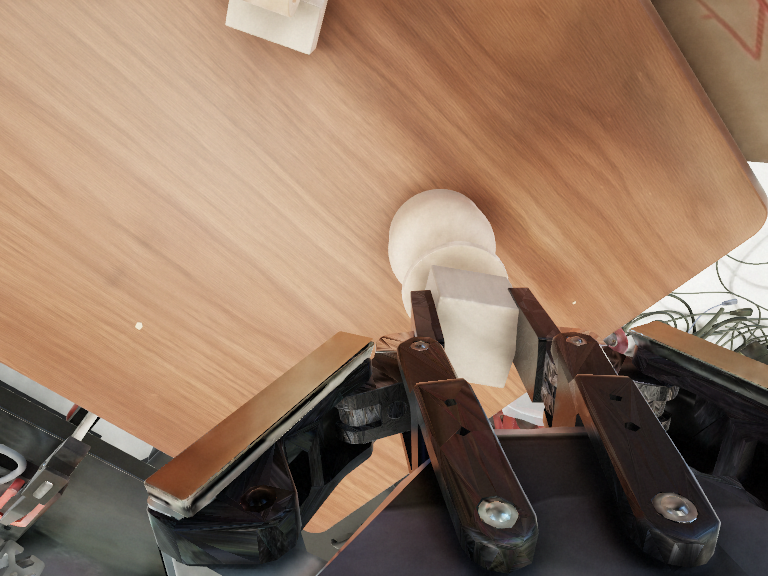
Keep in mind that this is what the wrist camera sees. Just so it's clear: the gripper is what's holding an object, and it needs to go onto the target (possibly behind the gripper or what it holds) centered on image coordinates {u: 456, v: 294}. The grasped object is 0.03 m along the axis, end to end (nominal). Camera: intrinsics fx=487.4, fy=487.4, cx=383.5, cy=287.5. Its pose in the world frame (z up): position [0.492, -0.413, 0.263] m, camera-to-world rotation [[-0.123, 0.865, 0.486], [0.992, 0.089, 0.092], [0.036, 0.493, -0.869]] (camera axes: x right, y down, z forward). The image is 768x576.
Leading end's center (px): (459, 305)
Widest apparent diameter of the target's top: 108 px
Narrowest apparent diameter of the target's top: 91 px
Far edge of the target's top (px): (469, 335)
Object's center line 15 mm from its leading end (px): (465, 323)
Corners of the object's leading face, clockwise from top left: (431, 262), (507, 276), (486, 345), (414, 332)
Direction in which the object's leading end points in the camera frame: [0.01, -0.37, 0.93]
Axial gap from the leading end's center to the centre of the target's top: 5.2 mm
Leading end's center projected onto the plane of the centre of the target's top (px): (457, 298)
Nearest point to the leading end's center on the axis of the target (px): (458, 301)

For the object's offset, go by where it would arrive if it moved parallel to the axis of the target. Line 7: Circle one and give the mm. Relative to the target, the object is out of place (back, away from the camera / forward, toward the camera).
Back, away from the camera, 2.0 mm

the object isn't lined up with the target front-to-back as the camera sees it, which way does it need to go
forward, toward the camera

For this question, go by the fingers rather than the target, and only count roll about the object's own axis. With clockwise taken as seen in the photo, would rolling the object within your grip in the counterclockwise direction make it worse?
No

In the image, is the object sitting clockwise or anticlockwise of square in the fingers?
clockwise

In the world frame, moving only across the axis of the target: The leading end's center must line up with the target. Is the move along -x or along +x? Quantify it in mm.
1.8 mm -x

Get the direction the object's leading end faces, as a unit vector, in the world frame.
[0.12, 0.06, -0.99]

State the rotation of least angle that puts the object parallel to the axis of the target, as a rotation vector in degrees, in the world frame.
[-3, 7, 0]

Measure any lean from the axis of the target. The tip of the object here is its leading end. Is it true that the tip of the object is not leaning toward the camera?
Yes

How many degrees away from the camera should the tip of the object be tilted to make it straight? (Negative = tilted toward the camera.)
-8°

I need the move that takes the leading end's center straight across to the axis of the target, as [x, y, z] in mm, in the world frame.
[-1.8, -0.8, 0.0]
